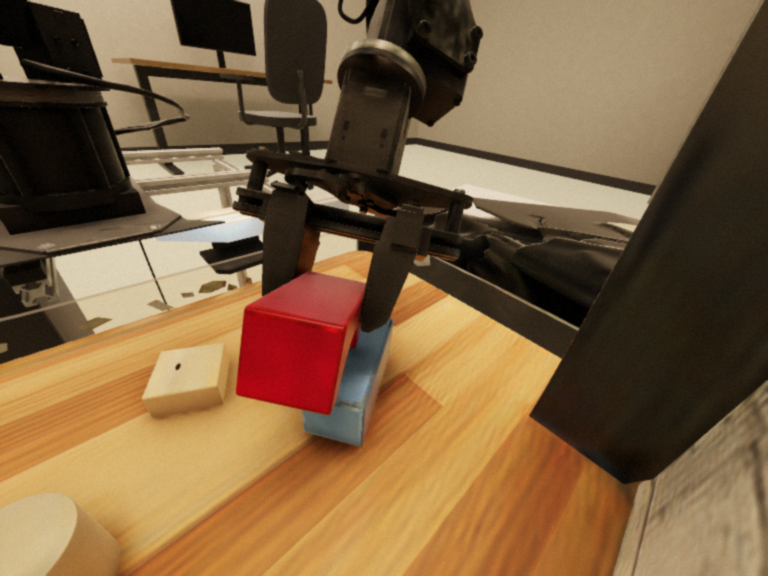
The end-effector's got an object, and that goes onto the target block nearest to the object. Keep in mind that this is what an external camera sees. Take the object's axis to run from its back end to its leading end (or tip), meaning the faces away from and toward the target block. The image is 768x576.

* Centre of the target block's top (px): (353, 348)
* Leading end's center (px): (311, 362)
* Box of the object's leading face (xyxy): [234, 328, 358, 420]
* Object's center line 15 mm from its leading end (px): (316, 327)
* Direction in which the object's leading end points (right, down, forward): [-0.20, 0.95, 0.23]
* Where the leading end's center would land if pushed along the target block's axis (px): (312, 383)

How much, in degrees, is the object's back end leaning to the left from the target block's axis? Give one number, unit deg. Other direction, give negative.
-10

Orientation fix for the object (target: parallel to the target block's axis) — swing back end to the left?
Yes

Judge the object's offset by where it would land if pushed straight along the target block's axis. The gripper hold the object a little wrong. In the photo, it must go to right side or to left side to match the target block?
Right side

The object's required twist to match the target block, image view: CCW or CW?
CW

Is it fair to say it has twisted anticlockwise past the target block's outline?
Yes

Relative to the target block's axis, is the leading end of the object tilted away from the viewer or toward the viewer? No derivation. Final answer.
Toward

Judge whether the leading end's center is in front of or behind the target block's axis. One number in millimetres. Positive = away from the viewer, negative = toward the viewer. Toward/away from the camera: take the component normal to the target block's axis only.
-19.2
